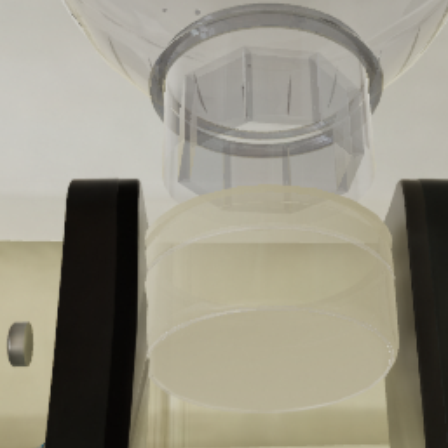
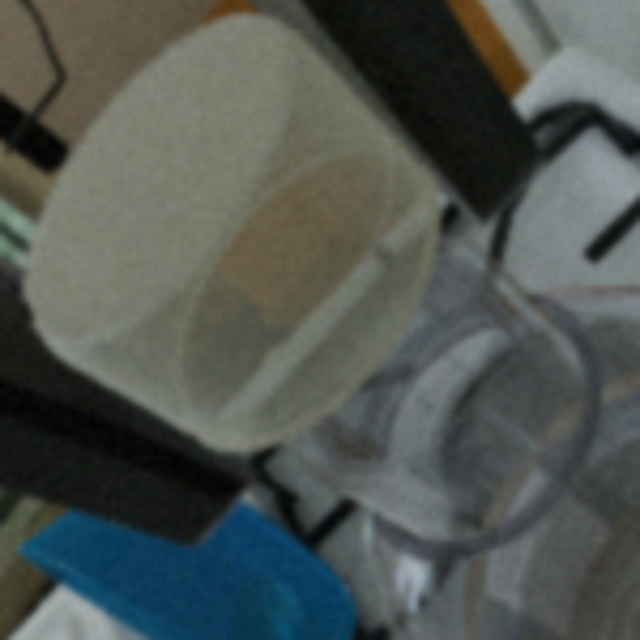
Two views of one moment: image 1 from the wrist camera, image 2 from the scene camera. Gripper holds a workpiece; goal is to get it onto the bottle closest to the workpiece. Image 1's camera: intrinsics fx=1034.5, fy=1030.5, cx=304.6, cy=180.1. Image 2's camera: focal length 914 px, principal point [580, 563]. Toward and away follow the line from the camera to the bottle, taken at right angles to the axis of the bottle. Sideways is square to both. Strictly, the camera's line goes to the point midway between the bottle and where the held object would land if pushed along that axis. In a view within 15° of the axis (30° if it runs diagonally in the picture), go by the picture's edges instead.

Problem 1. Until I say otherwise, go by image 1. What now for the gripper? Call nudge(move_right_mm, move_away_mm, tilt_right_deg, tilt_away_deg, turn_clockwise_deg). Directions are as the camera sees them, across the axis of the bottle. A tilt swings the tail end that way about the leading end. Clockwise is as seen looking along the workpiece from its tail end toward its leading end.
nudge(0.5, 0.7, 0, 3, 0)
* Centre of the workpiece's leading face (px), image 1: [267, 254]
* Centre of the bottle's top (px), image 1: [269, 168]
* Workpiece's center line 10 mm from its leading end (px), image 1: [269, 337]
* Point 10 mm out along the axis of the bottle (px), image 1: [271, 243]
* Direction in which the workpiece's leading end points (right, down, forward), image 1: [-0.04, -0.82, 0.57]
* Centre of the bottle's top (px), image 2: [400, 365]
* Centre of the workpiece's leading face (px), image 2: [296, 290]
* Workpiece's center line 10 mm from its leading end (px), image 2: [188, 206]
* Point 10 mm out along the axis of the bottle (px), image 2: [321, 301]
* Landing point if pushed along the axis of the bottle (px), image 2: [392, 366]
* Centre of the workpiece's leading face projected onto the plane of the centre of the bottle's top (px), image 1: [264, 165]
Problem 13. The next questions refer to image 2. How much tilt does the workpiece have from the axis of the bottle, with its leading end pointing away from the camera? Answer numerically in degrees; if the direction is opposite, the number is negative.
-3
